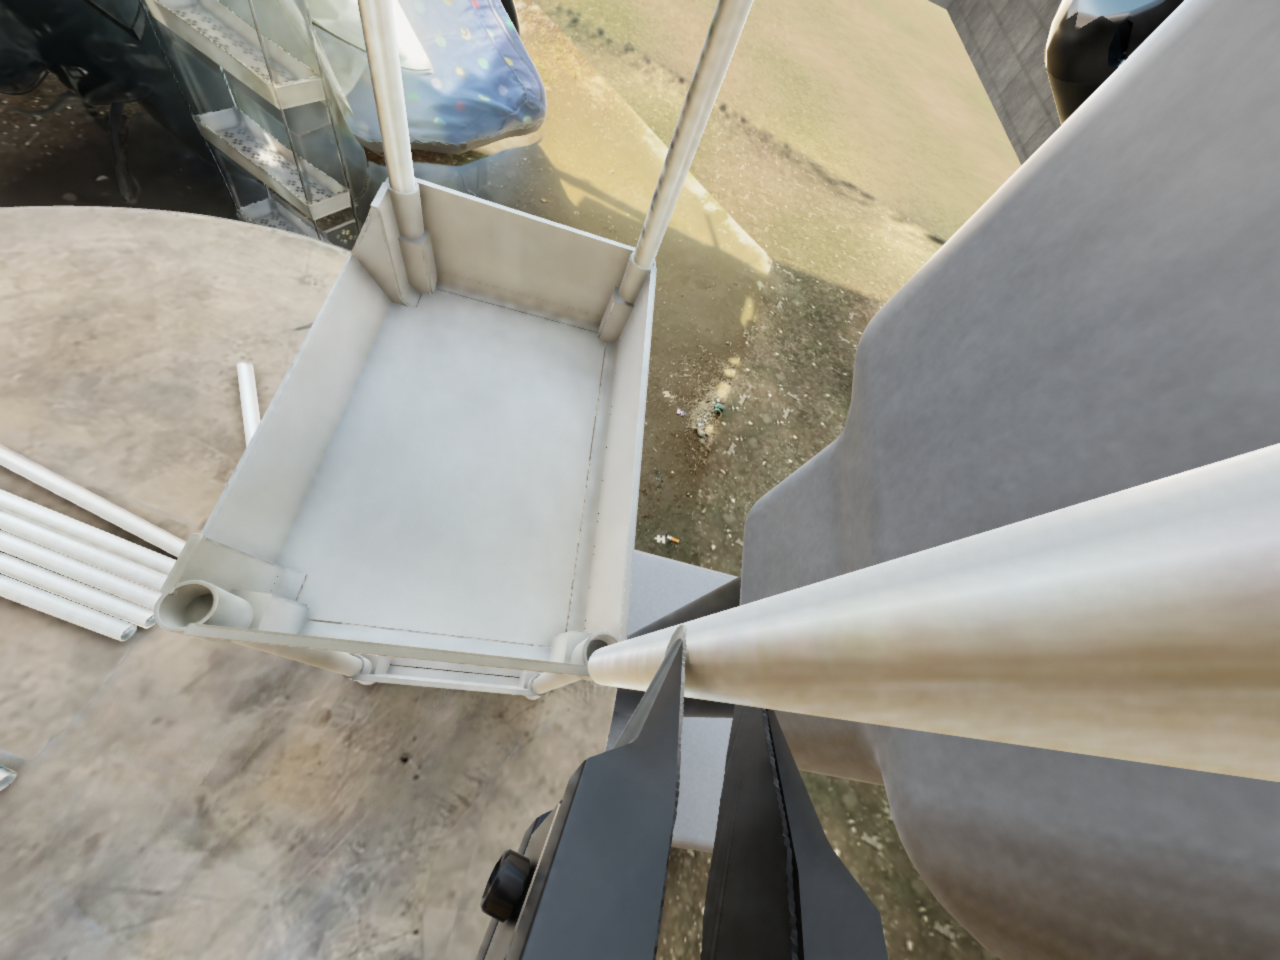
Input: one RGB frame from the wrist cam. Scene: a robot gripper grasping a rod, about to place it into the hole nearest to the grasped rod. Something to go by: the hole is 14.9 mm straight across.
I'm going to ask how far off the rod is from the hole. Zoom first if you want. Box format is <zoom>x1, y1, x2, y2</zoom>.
<zoom>540, 620, 670, 750</zoom>
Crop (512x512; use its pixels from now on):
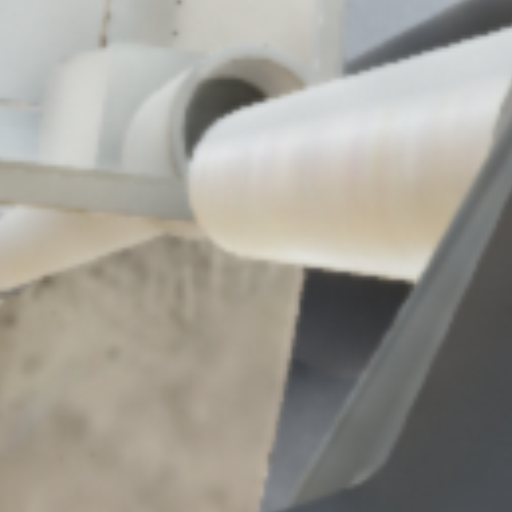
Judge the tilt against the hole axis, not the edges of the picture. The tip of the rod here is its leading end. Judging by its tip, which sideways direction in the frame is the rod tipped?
Right
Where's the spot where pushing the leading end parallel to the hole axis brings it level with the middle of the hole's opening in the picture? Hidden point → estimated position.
[231, 191]
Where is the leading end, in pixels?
[257, 181]
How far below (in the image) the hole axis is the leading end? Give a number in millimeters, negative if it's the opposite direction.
6
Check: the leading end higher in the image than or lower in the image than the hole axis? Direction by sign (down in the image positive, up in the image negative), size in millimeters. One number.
6
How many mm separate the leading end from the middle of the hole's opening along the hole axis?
Can't tell exactly when looking along the axis: probably 0 to 18 mm. A side view would help.
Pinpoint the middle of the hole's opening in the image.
[251, 130]
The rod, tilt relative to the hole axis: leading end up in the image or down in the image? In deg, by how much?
4° up
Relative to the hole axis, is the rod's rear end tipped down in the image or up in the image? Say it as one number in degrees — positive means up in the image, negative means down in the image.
-4
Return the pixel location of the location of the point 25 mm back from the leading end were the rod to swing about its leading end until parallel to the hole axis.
[319, 156]
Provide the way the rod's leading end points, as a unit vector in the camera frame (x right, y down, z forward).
[-0.23, 0.37, 0.90]
